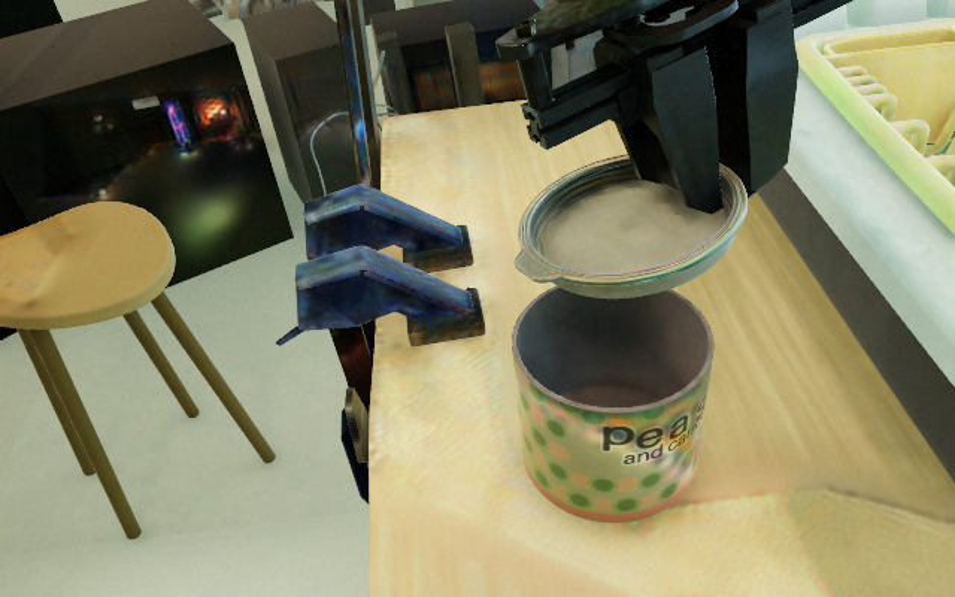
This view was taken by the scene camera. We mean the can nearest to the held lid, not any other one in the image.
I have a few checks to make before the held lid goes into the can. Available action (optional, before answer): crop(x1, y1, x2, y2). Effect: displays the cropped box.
crop(410, 90, 870, 550)
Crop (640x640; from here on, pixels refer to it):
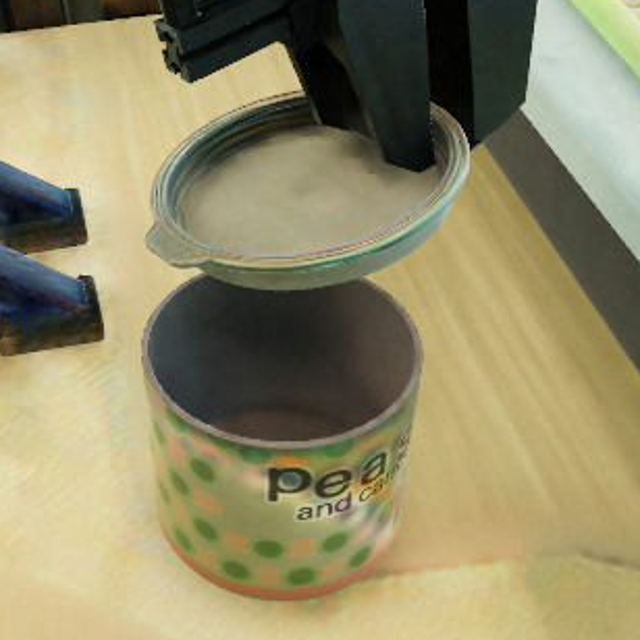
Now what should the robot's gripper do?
Swing the held lid's upper end 11 deg right, pivoting on its leading end. Shift the held lid 5 mm left and 8 mm toward the camera. Then push it straight in.
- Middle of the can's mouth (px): (279, 342)
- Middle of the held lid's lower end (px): (308, 201)
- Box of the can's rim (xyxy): [149, 261, 413, 440]
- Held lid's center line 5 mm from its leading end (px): (305, 182)
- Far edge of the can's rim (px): (283, 260)
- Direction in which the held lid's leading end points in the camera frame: [0.27, 0.76, 0.59]
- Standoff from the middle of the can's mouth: 34 mm
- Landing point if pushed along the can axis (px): (303, 320)
